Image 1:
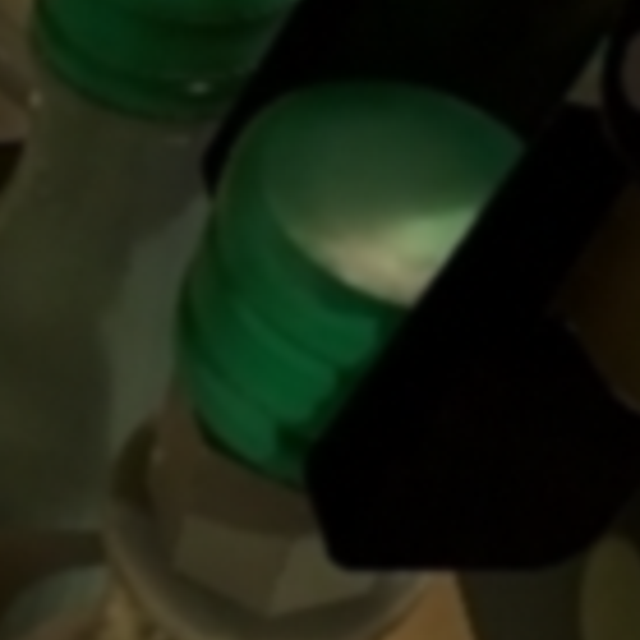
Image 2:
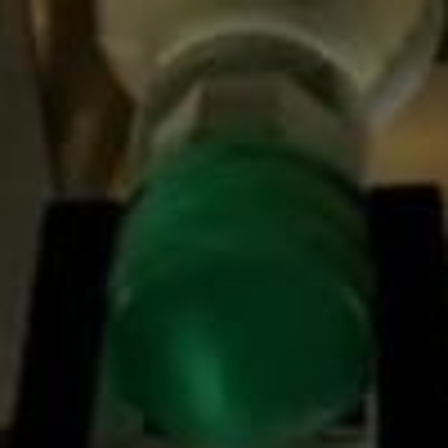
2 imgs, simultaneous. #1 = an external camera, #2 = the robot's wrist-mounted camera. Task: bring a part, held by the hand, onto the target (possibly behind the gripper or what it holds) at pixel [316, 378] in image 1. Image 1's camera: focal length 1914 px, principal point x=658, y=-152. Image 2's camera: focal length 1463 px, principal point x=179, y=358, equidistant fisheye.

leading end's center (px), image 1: x=341, y=356
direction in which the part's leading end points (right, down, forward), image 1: [-0.36, 0.80, 0.48]
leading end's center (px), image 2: x=250, y=242
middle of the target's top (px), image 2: x=246, y=219
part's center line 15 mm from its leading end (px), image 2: x=245, y=336
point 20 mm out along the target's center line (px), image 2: x=237, y=331
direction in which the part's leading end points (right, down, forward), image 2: [0.07, -0.61, 0.79]
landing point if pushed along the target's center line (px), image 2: x=251, y=234
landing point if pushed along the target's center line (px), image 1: x=337, y=371

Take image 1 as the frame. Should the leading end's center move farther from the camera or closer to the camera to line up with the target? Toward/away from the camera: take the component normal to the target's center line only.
closer

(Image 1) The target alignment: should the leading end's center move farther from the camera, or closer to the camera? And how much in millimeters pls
closer, 1 mm

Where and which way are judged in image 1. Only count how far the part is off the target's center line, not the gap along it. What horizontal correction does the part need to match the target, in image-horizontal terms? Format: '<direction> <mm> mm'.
left 1 mm

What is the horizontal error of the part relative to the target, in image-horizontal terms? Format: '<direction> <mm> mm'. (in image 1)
right 1 mm

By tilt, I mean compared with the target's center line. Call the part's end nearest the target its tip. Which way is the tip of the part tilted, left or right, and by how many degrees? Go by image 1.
Left, 3 degrees

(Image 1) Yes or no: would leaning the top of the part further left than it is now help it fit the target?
yes

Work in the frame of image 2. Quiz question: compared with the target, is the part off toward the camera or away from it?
Away from it

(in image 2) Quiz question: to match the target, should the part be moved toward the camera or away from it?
Toward it
